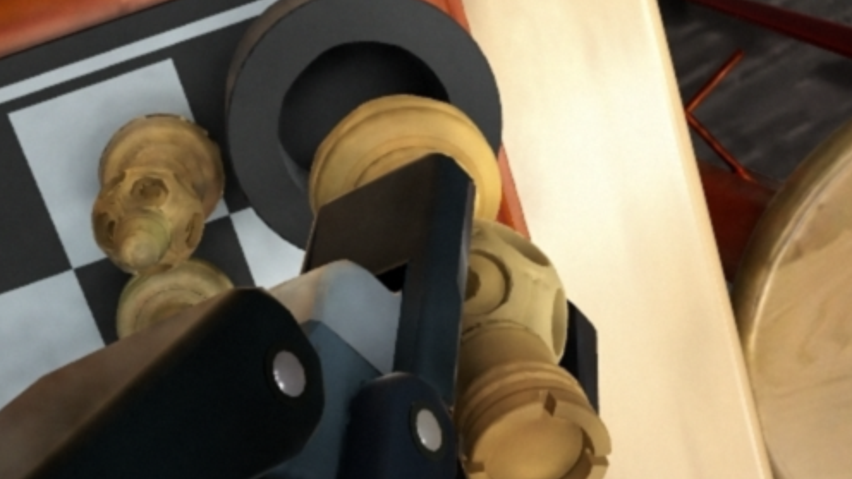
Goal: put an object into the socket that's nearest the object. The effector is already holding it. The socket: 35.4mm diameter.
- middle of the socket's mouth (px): x=366, y=130
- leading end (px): x=399, y=180
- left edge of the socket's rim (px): x=276, y=132
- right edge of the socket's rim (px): x=454, y=128
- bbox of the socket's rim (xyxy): [277, 41, 453, 215]
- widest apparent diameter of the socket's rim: 178 px
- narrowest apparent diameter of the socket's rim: 171 px
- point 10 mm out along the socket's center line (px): x=373, y=139
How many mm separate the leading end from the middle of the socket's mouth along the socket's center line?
Unclear from nearly end-on: about 28 to 51 mm. A side view would help.
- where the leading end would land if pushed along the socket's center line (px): x=372, y=142
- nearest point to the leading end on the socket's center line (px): x=393, y=166
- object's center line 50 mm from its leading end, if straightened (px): x=463, y=268
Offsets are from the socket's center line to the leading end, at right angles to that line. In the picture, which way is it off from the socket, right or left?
right
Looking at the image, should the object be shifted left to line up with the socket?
Yes
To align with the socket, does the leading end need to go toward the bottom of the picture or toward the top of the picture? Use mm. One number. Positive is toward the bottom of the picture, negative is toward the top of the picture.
-2.4
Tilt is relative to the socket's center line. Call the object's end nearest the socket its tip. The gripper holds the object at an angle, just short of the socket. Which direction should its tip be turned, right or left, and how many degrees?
Right, 3 degrees
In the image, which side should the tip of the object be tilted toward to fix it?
Right
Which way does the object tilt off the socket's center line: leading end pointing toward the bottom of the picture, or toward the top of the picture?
up
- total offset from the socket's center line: 2.7 mm
